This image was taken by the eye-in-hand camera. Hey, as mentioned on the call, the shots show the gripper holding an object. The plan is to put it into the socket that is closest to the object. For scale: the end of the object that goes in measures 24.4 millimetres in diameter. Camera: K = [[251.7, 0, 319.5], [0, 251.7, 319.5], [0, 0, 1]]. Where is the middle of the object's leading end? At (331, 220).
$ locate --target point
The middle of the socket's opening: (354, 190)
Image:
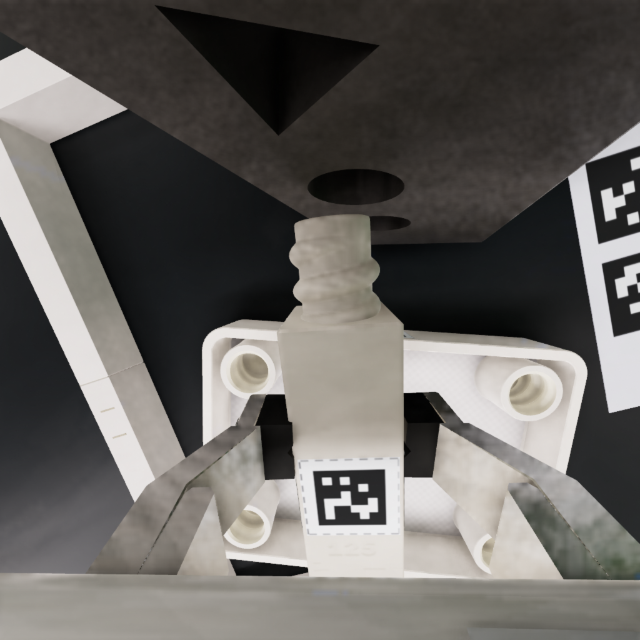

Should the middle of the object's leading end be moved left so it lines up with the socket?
no
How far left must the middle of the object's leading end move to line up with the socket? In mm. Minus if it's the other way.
-6
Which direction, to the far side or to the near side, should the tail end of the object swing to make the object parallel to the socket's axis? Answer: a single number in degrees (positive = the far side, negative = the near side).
-6.7
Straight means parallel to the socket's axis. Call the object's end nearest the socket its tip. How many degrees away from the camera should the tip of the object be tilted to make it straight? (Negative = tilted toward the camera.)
6.7°
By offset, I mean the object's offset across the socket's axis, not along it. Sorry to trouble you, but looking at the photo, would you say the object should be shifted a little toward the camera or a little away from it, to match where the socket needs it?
away
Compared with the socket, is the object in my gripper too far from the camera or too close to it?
It's too close to the camera.
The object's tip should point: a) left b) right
b
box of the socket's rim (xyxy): [307, 168, 404, 205]
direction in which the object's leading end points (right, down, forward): [-0.08, -0.97, -0.25]
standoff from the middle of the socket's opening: 8 mm
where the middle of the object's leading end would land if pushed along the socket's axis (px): (332, 187)
